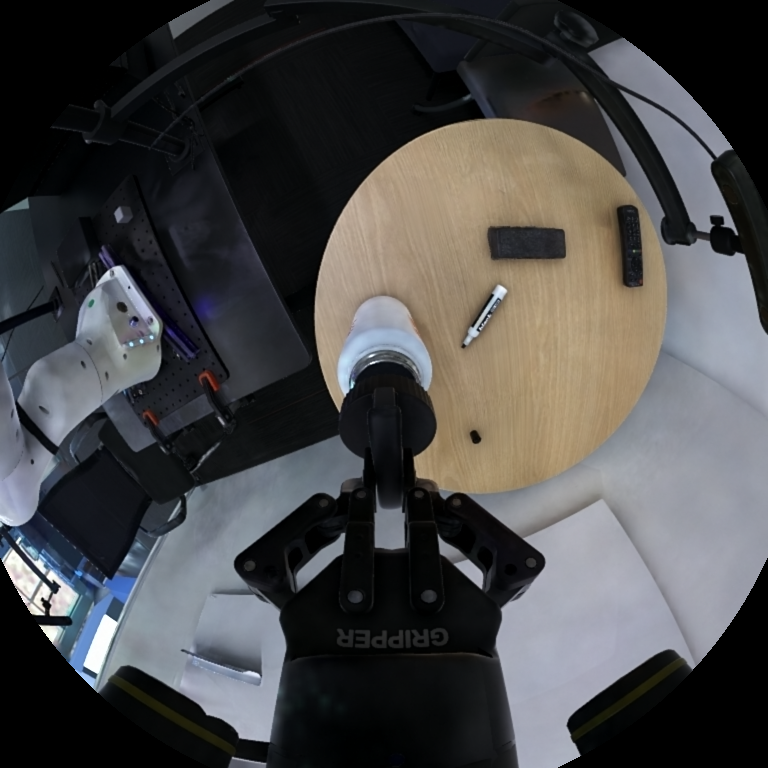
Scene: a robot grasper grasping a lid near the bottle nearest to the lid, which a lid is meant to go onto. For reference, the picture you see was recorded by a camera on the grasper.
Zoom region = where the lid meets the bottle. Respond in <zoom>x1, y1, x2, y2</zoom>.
<zoom>260, 340, 490, 570</zoom>
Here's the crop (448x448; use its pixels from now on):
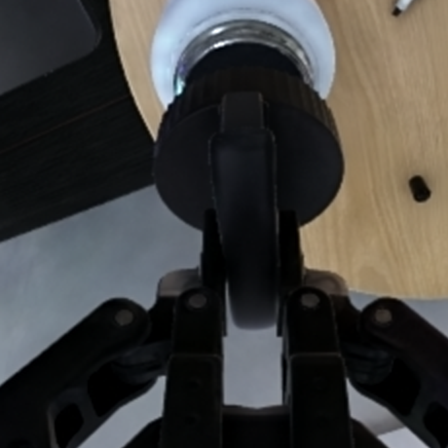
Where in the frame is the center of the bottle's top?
(244, 101)
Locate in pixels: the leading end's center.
(247, 140)
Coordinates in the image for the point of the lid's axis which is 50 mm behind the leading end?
(250, 240)
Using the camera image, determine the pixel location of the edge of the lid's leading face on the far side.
(250, 202)
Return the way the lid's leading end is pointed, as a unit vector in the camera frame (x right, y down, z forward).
[-0.01, -0.55, 0.83]
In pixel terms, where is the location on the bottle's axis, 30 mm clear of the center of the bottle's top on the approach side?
(246, 137)
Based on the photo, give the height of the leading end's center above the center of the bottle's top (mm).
31 mm
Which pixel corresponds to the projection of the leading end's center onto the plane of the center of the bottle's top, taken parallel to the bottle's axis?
(245, 102)
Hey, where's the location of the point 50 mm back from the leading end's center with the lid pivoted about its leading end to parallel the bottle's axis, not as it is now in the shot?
(251, 225)
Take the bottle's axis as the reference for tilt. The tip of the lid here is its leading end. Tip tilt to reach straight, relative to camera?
7° away from the camera.
